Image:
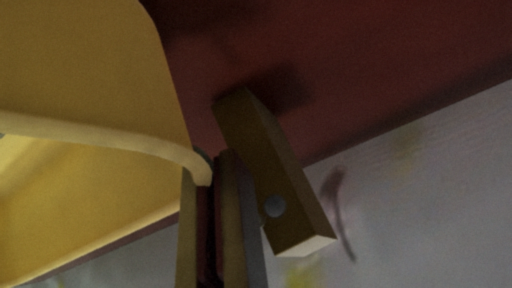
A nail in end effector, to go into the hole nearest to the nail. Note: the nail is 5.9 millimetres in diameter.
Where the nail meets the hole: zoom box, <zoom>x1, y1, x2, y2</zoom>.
<zoom>230, 160, 330, 260</zoom>
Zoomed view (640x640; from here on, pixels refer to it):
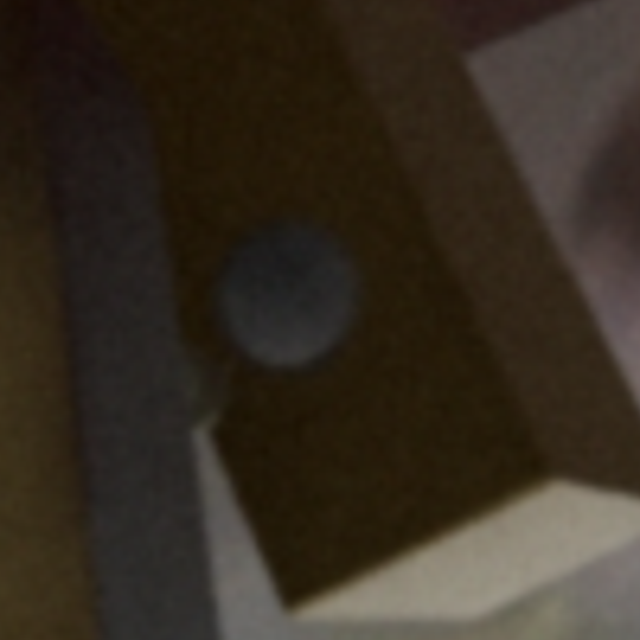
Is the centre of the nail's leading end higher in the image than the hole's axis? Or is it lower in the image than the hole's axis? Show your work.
Leading end at (187, 393), hole at (287, 297)
Gap along the axis ≈ 12.6 mm
Pushed straight in, it lands at (250, 408)
Its miss has a component of 116.7 px down in the image
Scale that way ≈ 14.57 px/mm
Offset = 116.7 / 14.57 = 8.0 mm
Final answer: lower
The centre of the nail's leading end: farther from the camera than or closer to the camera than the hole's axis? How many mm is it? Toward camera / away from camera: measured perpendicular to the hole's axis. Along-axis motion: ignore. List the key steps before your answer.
Leading end at (187, 393), hole at (287, 297)
Gap along the axis ≈ 12.6 mm
Pushed straight in, it lands at (250, 408)
Its miss has a component of 5.7 px farther from the camera
Scale that way ≈ 13.62 px/mm
Offset = 5.7 / 13.62 = 0.4 mm
Final answer: 0.4 mm farther
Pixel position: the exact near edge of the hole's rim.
(349, 314)
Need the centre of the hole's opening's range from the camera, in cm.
18.1 cm
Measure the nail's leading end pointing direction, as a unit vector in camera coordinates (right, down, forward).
[0.34, 0.53, 0.77]
